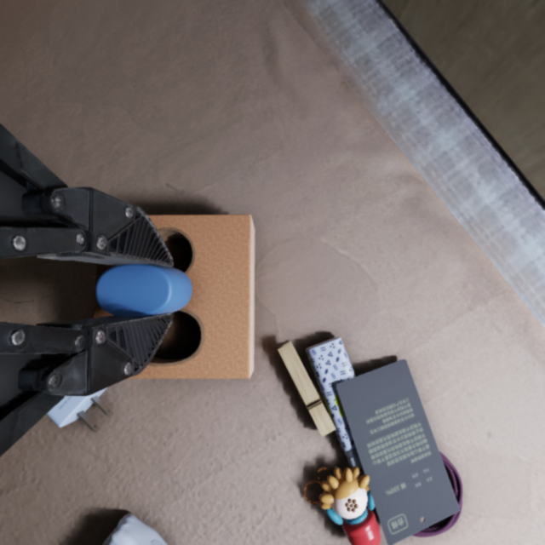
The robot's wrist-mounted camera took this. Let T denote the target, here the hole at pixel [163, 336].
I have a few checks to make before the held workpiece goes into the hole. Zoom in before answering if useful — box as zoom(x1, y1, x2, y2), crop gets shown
zoom(30, 180, 250, 400)
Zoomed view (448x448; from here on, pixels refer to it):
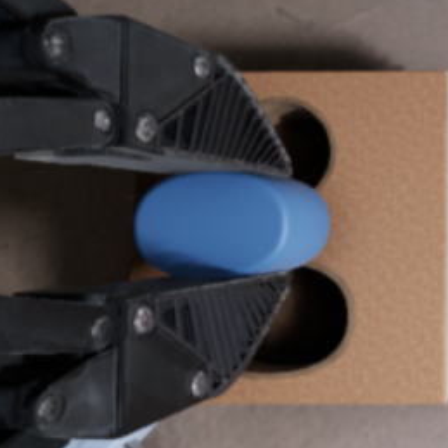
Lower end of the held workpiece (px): (259, 224)
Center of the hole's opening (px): (271, 317)
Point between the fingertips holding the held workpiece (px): (250, 224)
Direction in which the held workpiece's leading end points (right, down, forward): [0.04, 0.05, 1.00]
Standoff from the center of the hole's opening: 0.48 cm
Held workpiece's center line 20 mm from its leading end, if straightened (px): (233, 217)
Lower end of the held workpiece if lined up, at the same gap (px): (265, 318)
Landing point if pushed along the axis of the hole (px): (264, 225)

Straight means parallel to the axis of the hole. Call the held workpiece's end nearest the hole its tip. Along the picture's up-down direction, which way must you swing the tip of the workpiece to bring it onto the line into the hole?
Downward

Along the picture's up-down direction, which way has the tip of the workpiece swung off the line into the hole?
Upward

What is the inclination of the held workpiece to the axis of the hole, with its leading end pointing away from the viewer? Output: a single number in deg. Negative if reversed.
-1

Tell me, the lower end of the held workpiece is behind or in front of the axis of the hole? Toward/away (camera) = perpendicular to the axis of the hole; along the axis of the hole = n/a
Behind

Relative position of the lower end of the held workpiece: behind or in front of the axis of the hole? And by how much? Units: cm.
Behind, 0.50 cm
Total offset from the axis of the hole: 2.71 cm
